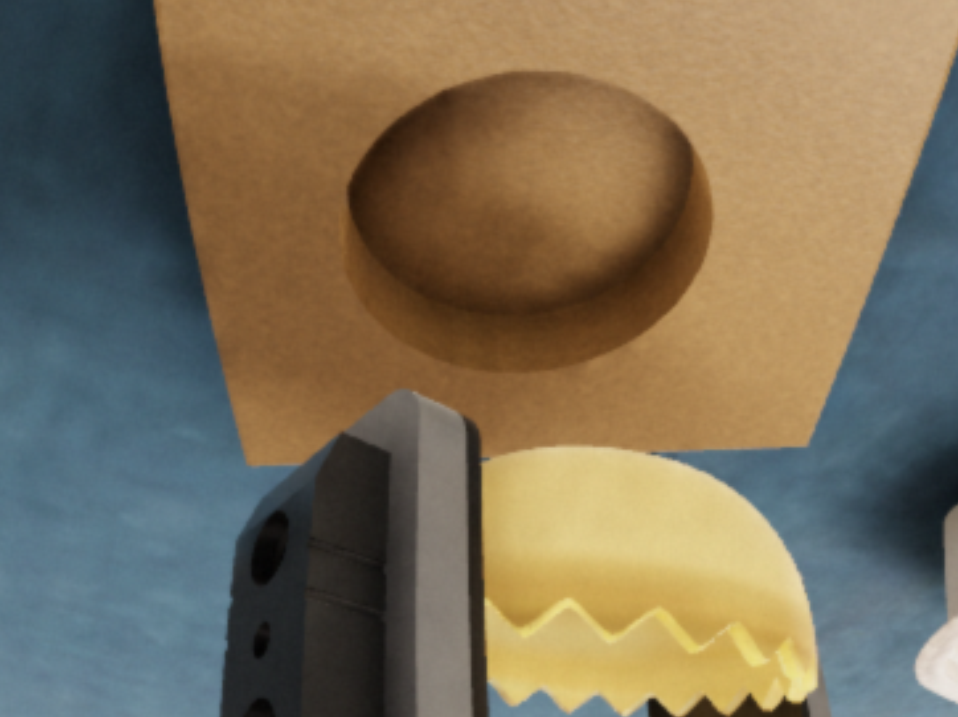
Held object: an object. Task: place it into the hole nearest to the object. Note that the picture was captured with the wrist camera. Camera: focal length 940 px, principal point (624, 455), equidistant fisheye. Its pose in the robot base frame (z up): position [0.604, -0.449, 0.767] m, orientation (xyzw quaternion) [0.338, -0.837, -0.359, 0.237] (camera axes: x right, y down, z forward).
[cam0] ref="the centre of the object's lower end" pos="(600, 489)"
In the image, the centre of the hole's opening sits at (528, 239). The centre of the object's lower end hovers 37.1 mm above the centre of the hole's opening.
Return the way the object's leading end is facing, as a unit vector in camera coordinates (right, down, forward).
[0.07, -0.91, 0.40]
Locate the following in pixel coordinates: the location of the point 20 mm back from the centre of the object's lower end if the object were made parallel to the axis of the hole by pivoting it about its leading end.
(629, 651)
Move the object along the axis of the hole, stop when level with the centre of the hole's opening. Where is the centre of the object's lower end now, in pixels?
(562, 274)
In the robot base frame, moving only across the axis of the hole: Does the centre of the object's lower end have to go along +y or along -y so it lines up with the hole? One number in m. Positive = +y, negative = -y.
-0.001
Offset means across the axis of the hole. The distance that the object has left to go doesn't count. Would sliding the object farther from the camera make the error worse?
Yes
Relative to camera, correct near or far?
Near
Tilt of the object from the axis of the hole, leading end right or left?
right
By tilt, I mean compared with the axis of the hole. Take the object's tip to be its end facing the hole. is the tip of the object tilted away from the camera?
no
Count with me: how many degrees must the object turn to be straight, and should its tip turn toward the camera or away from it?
16 degrees, away from the camera.
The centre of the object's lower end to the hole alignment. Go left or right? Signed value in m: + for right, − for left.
-0.004
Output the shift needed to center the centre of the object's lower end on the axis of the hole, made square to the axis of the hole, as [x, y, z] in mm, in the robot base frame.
[7.7, -1.2, 0.0]
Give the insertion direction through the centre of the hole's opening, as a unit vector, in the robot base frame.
[0.00, 0.00, -1.00]
